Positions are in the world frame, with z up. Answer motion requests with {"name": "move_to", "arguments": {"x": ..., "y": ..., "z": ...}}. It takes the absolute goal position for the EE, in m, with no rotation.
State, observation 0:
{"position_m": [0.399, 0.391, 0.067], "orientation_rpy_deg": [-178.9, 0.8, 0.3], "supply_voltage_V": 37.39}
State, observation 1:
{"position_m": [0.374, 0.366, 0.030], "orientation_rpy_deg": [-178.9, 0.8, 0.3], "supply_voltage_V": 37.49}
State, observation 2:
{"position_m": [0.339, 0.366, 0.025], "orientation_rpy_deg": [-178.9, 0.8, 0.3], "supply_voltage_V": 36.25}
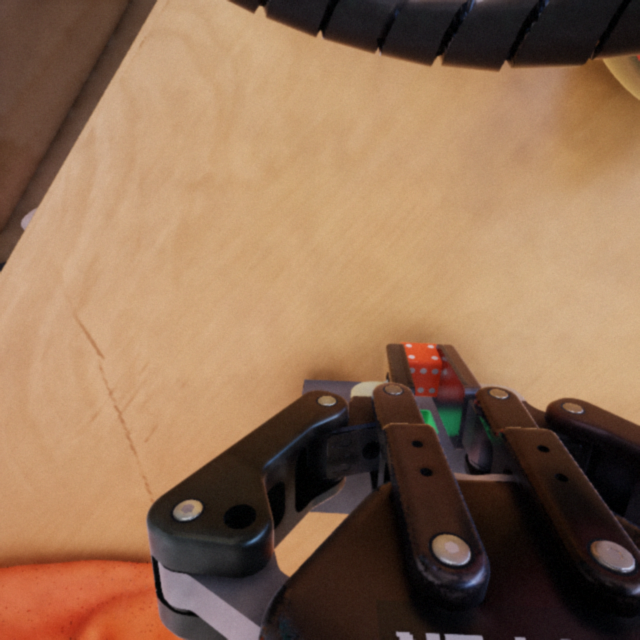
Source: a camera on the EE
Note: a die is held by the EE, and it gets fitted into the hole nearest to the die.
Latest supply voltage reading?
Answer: 36.25 V

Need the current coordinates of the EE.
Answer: [0.339, 0.366, 0.025]

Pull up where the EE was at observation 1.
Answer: [0.374, 0.366, 0.030]
